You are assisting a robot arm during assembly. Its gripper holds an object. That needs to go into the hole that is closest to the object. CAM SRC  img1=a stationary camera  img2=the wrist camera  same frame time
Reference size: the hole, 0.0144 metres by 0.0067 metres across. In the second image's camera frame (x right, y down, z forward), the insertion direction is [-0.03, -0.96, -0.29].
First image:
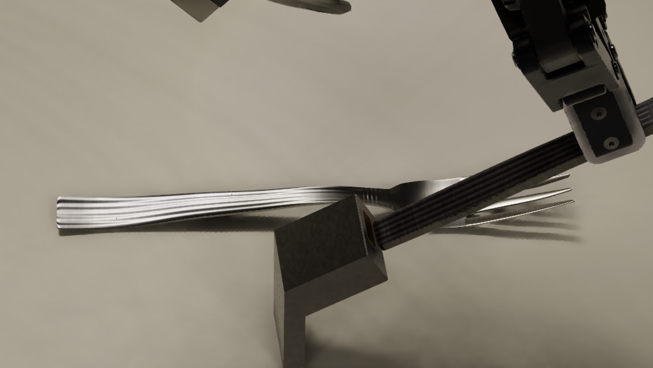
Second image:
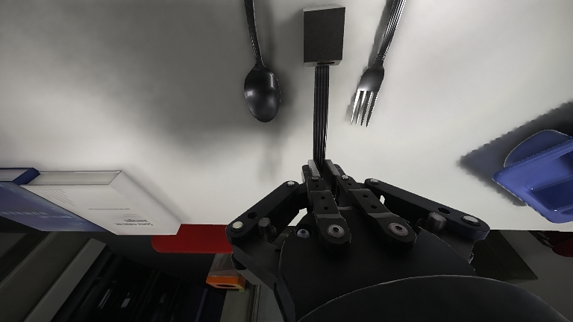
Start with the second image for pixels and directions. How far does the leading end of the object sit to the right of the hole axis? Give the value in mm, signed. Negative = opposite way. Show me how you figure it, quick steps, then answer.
Leading end at [322, 66], hole at [325, 63]
Gap along the axis ≈ 1.3 mm
Pushed straight in, it lands at [322, 64]
Its miss has a component of 3.5 px to the left
Scale that way ≈ 1.23 px/mm
Offset = 3.5 / 1.23 = 2.8 mm
Answer: -2.8
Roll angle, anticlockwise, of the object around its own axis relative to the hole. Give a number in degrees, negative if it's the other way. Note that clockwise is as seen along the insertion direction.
+3
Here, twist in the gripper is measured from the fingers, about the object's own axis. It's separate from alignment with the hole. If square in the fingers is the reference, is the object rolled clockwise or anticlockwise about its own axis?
Anticlockwise
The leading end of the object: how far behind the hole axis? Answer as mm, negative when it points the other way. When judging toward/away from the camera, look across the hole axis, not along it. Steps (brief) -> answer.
The second image: leading end at [322, 66], hole at [325, 63]
The first image: leading end at [377, 236], hole at [369, 228]
Let g be the gap along the axis, d the offset away from the second image's camera, and s the offset to the right in the second image
s ≈ -2.8 mm
In the second image it looks 1.9 mm out along the axis: 0.98 g + 0.22 d = 1.9
In the first image it looks 4.0 mm across the axis (down is positive): 0.63 d - 0.78 s = 4.0
Solving: g = 1.3 mm, d = 2.9 mm
Answer: +2.9
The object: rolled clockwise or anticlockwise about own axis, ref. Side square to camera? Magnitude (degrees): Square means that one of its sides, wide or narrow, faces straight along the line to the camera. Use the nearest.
Unclear from this view: somewhere between 9 degrees clockwise and 22 degrees anticlockwise. I'd look again from closer, or from another side.
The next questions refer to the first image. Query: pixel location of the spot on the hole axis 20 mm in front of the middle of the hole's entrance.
[419, 206]
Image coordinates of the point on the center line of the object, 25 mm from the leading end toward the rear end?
[439, 209]
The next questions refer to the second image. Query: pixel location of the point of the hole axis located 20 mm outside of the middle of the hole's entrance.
[324, 89]
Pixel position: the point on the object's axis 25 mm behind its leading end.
[321, 97]
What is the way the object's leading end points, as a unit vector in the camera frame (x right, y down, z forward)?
[-0.02, -0.96, -0.29]
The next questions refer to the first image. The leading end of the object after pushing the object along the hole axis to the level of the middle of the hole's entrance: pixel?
[374, 238]
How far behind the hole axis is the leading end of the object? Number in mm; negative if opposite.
+0.4
